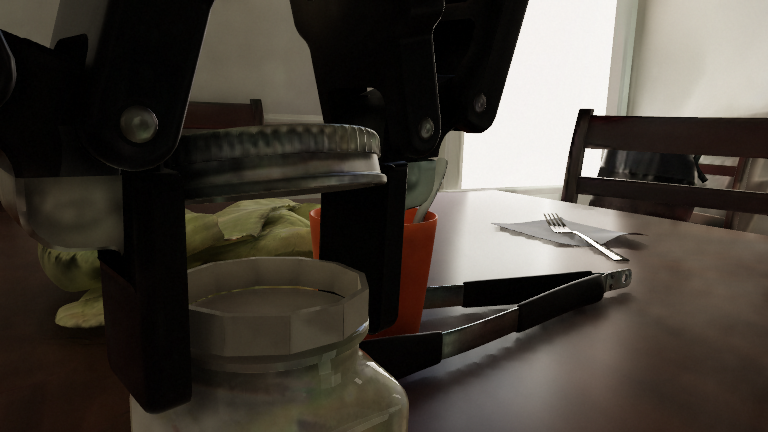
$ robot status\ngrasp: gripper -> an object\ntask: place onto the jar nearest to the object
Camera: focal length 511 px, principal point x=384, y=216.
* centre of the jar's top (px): x=269, y=280
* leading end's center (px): x=269, y=196
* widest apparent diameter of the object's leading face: 249 px
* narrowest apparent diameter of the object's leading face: 6 px
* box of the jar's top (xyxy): [162, 256, 368, 316]
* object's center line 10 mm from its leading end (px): x=263, y=143
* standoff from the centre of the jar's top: 16.2 mm
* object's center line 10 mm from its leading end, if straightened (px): x=268, y=142
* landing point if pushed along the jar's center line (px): x=269, y=280

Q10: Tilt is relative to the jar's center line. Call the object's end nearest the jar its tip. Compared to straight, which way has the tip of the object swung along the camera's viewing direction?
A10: Toward the camera

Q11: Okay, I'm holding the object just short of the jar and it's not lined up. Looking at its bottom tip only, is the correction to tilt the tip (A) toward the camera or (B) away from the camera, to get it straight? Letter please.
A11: B

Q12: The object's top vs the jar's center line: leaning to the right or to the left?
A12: left

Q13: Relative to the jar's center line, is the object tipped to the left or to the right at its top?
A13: left
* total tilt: 10 degrees
